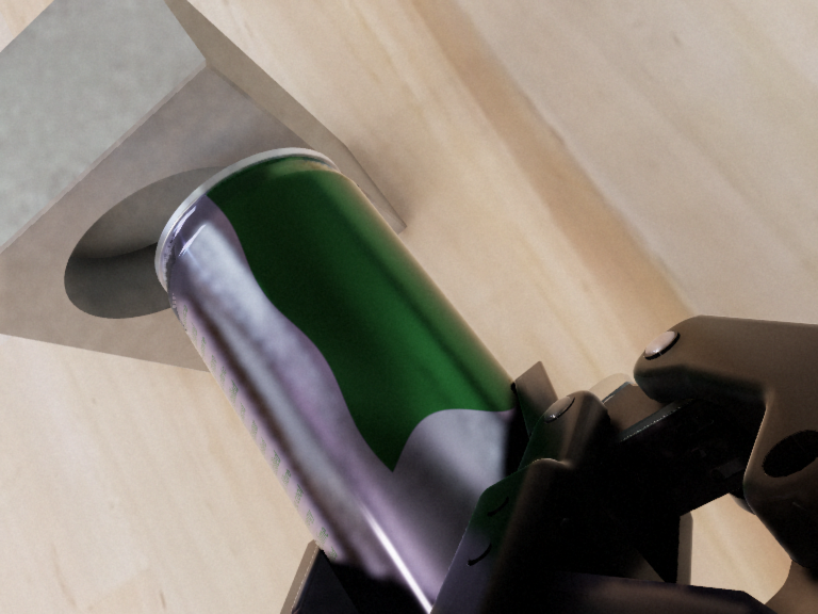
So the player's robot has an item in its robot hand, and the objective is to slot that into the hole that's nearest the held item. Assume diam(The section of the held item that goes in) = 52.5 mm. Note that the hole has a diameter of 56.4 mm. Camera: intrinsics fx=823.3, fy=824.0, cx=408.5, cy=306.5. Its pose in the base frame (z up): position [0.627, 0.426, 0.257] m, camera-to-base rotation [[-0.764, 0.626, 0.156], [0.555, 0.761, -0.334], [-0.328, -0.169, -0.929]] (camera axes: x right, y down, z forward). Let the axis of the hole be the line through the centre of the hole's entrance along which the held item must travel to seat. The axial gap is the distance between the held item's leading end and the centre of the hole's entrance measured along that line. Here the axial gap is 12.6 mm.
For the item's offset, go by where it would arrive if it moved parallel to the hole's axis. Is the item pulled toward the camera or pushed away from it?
pulled

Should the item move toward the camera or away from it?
away

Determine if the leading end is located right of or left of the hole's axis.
right

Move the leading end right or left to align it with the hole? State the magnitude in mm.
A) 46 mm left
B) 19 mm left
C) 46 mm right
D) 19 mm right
B

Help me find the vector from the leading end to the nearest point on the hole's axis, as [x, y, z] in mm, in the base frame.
[20.6, 0.0, -2.8]

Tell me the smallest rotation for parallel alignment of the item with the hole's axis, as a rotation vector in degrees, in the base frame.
[-4, 0, -2]

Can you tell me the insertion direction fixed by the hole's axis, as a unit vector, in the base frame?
[0.00, -1.00, 0.00]

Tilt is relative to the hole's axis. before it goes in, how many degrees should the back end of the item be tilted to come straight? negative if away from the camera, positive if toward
-4°
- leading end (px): (253, 228)
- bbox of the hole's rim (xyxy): [64, 166, 272, 318]
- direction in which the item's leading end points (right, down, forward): [-0.56, -0.72, 0.40]
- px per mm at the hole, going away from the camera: 2.1
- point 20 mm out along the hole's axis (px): (212, 307)
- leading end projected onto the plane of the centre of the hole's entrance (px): (228, 191)
